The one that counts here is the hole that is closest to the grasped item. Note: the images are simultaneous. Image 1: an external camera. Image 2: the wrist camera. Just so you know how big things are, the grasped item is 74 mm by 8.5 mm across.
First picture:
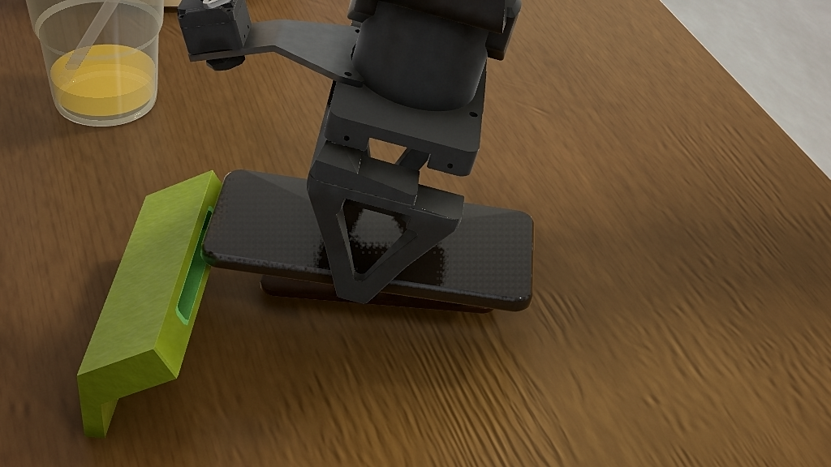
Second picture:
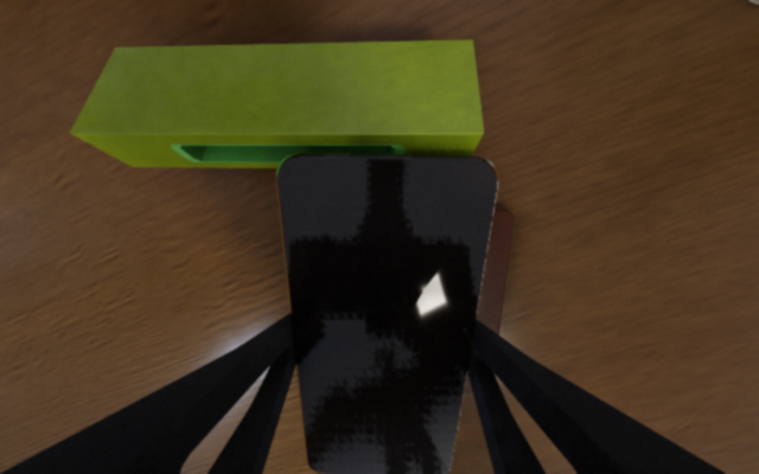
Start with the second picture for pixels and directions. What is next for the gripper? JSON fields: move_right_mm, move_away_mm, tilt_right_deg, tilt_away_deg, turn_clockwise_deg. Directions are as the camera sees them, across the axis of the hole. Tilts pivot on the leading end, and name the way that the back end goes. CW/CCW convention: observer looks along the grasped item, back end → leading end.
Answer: {"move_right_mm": -32.5, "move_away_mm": 12.0, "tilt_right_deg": -9, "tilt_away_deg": -33, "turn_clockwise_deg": -2}
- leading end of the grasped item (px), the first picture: (213, 214)
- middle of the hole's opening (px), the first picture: (198, 263)
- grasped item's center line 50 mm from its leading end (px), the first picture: (315, 229)
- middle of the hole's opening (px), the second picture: (288, 154)
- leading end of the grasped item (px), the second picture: (386, 154)
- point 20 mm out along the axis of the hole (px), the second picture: (279, 206)
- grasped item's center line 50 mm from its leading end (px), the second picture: (383, 288)
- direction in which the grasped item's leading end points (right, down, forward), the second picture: [0.02, -0.96, -0.29]
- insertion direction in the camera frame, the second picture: [0.04, -0.96, 0.29]
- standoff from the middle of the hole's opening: 1.7 mm
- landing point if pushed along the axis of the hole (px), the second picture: (386, 150)
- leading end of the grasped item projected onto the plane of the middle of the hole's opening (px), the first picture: (210, 215)

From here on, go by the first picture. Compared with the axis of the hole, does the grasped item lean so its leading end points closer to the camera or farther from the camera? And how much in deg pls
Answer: closer, 18 degrees

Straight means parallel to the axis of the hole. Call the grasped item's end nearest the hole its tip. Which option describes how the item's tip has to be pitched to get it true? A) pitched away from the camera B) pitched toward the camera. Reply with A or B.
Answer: A

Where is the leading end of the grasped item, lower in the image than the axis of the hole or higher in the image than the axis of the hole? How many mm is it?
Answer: higher, 19.2 mm

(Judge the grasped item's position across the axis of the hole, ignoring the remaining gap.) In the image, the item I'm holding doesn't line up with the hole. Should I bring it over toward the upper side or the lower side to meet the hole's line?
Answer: lower

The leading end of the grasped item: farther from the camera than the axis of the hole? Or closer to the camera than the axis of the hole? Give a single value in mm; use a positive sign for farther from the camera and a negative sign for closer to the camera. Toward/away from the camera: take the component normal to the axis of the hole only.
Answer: 28.8

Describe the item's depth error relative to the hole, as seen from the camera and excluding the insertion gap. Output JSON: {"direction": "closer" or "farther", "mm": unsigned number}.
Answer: {"direction": "farther", "mm": 28.8}
